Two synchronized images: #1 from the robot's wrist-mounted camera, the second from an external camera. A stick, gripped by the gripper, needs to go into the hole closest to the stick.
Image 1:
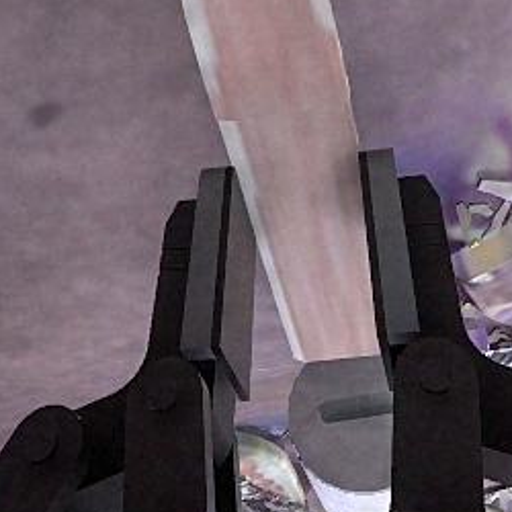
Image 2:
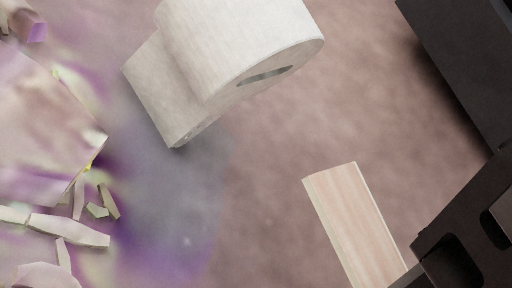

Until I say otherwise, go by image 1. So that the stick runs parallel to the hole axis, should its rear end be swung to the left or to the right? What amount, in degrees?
4° left
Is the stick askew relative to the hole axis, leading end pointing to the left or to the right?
left
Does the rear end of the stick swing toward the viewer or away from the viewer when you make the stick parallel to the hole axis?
toward
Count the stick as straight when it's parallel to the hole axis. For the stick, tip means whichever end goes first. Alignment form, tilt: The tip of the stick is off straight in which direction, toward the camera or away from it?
The tip is off straight by 3° toward the camera.
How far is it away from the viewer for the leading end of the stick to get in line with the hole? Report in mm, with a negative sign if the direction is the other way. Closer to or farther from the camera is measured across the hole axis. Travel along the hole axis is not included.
5
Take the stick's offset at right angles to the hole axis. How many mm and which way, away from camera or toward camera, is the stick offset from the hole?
5 mm toward the camera.
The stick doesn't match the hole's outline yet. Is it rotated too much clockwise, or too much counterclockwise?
It's rotated too much clockwise.
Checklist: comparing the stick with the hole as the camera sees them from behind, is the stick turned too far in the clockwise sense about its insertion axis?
Yes
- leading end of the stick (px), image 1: (346, 348)
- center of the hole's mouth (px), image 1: (364, 406)
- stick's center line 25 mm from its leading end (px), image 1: (328, 279)
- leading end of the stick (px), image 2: (328, 170)
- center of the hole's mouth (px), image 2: (265, 75)
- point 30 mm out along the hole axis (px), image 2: (314, 159)
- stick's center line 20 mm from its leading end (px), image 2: (358, 230)
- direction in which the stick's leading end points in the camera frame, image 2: [-0.42, -0.89, 0.16]
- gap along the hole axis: 36 mm
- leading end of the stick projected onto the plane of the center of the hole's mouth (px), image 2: (270, 69)
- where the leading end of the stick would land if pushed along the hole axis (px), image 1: (372, 421)
